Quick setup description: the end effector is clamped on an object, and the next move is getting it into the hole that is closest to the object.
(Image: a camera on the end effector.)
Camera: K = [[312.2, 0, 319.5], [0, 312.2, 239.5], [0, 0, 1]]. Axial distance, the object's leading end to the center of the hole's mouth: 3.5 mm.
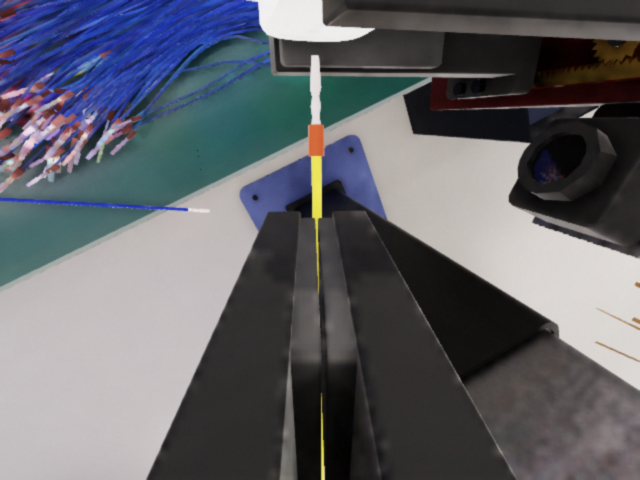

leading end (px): (315, 56)
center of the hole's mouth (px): (315, 33)
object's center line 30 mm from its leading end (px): (317, 218)
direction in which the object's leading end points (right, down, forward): [-0.01, -0.98, -0.22]
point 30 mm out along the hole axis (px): (317, 199)
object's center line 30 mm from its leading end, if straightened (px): (317, 213)
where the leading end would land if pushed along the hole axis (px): (314, 34)

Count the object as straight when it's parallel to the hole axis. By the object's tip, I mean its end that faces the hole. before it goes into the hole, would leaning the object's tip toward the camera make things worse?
no

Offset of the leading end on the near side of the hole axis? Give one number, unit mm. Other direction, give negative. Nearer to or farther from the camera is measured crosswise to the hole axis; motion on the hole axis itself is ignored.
-1
